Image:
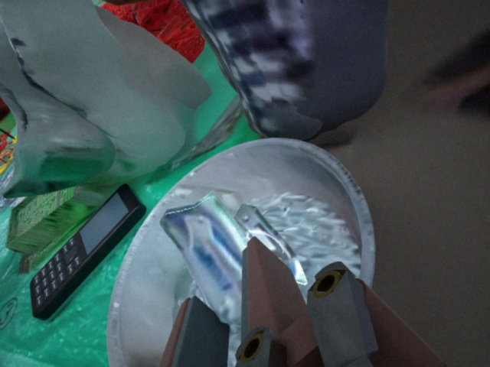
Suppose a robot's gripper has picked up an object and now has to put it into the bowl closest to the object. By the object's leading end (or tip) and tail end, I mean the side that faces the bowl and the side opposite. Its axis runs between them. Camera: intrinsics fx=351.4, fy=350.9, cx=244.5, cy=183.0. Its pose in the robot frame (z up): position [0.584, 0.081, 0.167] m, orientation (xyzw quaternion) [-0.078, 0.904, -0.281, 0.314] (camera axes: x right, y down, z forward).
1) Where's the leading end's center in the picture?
x=222, y=261

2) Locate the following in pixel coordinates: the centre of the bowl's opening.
x=218, y=257

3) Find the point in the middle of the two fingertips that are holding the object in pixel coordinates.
x=235, y=290

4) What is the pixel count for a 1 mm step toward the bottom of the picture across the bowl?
2.1

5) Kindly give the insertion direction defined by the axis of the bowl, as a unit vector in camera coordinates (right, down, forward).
[0.52, 0.56, 0.64]

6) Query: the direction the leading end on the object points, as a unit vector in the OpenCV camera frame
[0.47, 0.33, 0.82]

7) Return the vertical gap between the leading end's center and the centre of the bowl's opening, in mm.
13.1

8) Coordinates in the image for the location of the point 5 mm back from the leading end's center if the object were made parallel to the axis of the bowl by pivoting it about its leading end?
x=215, y=256

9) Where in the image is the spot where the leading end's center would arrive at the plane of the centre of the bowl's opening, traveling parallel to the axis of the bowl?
x=238, y=273

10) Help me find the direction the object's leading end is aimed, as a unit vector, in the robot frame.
[0.14, -0.25, -0.96]

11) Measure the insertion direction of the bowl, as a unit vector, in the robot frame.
[0.00, 0.00, -1.00]

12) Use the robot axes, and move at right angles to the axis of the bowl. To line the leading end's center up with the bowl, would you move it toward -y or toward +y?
-y

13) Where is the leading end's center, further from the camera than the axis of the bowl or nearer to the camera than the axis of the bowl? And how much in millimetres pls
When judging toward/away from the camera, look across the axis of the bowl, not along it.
16.3 mm nearer

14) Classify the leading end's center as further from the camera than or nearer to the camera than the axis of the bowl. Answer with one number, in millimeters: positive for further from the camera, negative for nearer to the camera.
-16.3

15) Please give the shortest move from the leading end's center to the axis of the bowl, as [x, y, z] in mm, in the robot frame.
[14.9, -6.6, 0.0]

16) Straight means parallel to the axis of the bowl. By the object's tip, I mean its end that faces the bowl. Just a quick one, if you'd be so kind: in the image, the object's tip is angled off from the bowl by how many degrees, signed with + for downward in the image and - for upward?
-11°

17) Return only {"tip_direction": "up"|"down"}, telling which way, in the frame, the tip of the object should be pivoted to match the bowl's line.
{"tip_direction": "down"}

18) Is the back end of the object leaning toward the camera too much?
Yes

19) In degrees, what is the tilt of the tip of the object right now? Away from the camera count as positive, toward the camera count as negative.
+13°
